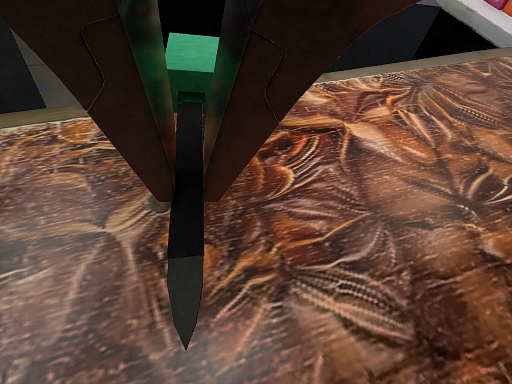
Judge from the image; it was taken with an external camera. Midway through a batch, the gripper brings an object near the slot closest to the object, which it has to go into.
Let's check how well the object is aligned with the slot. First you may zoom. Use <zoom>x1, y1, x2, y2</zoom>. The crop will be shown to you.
<zoom>140, 60, 240, 160</zoom>
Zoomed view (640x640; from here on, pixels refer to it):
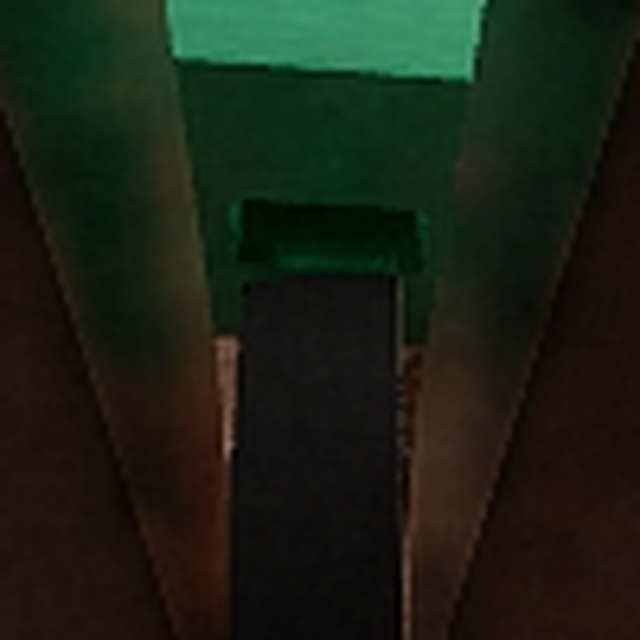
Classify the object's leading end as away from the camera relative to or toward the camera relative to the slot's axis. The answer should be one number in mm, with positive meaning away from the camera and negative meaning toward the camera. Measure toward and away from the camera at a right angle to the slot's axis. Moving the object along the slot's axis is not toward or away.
2.6
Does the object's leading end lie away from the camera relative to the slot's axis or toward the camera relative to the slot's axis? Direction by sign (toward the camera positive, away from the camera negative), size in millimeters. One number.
-2.6
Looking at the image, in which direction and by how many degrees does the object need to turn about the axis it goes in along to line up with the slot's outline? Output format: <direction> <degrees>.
clockwise 9
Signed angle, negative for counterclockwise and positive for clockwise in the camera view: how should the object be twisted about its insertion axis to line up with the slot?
9°
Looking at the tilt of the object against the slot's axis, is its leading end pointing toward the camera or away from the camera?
toward
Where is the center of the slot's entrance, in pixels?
x=330, y=237
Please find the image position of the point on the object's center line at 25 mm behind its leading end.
x=312, y=598
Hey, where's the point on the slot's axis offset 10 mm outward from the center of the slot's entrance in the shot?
x=328, y=324
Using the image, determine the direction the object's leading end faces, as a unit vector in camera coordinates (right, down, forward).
[-0.11, -0.76, 0.64]
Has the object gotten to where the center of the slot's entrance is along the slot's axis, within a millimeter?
yes
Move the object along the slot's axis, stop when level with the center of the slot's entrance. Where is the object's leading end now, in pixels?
x=322, y=280
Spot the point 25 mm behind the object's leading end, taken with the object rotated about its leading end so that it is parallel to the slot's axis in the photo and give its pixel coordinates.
x=316, y=536
